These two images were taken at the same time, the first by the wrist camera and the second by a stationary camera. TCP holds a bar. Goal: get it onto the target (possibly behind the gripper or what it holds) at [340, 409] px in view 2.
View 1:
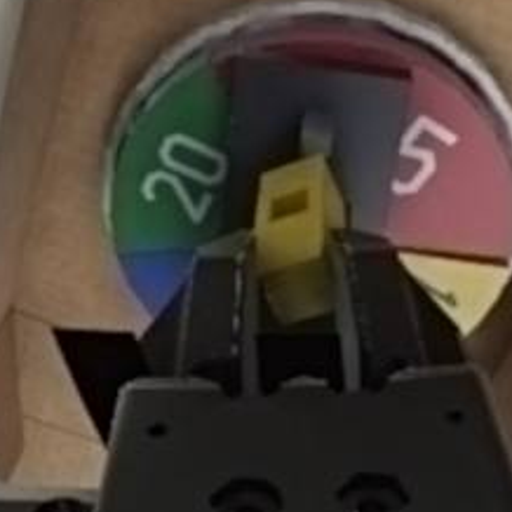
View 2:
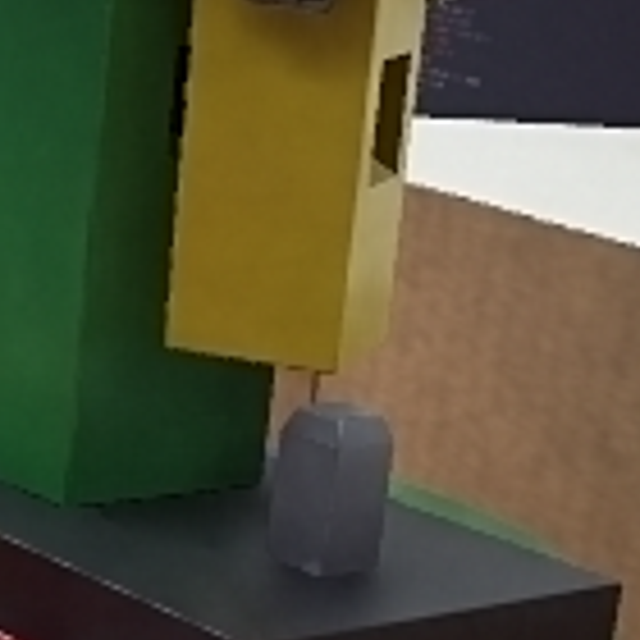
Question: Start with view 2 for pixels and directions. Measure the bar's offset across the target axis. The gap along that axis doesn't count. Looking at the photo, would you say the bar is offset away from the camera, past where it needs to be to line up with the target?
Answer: Yes
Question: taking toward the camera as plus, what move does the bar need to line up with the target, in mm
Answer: +8 mm
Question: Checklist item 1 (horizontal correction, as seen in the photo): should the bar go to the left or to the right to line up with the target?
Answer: Right
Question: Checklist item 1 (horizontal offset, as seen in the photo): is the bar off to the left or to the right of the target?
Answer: Left
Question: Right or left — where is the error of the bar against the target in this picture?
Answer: Left
